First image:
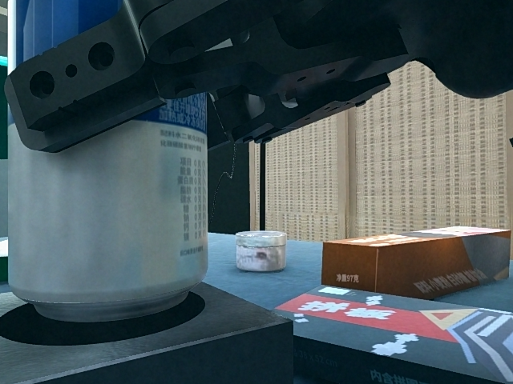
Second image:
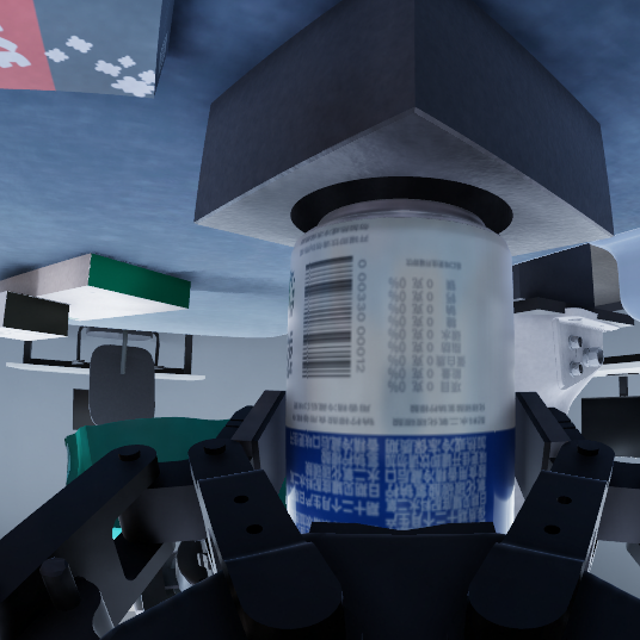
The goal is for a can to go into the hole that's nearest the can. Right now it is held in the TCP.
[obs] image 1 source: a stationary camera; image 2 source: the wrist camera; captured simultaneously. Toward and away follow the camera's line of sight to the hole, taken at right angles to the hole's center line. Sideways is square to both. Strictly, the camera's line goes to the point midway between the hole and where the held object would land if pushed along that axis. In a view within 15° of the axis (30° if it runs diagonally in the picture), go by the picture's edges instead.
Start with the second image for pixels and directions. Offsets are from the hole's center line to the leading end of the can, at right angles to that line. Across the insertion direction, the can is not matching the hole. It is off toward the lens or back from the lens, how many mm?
Toward the lens, 2.7 mm.
